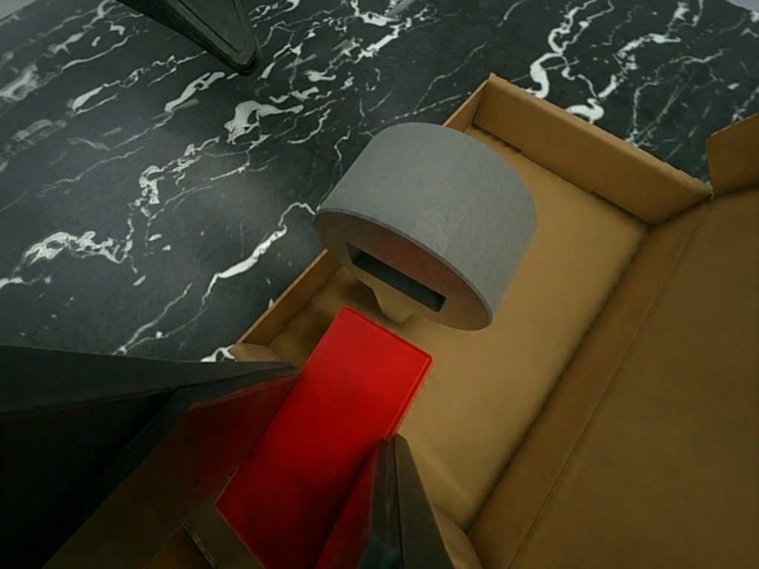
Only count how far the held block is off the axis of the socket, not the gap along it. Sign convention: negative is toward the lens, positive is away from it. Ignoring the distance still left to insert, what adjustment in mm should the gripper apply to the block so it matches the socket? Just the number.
-2
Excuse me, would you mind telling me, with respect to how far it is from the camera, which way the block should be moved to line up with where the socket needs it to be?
Nearer the camera
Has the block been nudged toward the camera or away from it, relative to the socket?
Away from it
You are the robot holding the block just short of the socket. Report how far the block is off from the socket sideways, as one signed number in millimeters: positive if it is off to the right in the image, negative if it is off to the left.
+7 mm
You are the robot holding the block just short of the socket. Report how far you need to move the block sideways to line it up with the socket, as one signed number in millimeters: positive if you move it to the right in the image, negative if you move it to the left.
-7 mm
